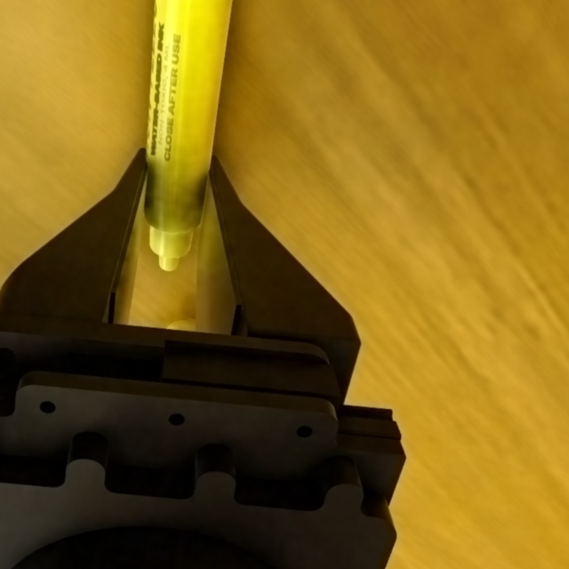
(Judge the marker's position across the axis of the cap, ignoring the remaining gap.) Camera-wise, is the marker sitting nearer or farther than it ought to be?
nearer
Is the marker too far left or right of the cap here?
left
